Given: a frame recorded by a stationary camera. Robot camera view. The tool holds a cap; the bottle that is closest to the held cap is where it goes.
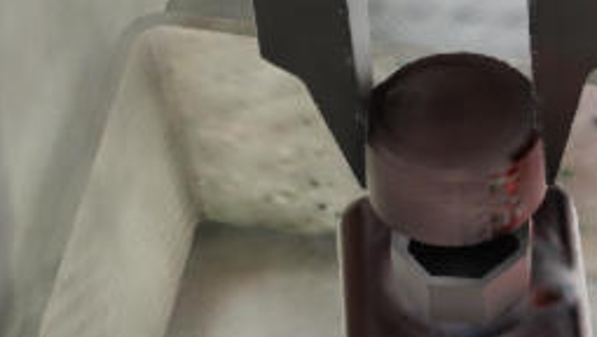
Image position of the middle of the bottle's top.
(461, 225)
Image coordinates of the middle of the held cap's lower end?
(457, 183)
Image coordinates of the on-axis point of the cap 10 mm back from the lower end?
(453, 135)
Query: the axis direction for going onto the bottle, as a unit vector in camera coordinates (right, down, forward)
[0.04, 0.55, 0.83]
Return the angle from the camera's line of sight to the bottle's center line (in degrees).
31°
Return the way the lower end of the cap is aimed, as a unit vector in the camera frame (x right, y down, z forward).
[0.05, 0.73, 0.68]
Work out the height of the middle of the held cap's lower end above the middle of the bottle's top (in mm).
9.0 mm
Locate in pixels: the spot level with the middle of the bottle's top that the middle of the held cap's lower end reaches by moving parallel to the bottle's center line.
(459, 213)
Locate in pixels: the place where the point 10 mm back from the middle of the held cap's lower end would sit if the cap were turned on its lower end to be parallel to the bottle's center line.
(454, 147)
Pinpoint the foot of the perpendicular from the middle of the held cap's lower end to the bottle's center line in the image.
(459, 195)
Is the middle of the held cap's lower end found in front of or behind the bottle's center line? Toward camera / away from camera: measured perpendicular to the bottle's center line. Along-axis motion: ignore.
Behind
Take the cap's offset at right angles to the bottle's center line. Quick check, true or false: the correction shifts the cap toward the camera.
True
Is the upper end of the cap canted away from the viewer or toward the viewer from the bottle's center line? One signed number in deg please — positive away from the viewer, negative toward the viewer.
+14
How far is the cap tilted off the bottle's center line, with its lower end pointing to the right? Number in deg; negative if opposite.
0
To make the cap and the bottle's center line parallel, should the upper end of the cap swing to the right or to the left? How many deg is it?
0°
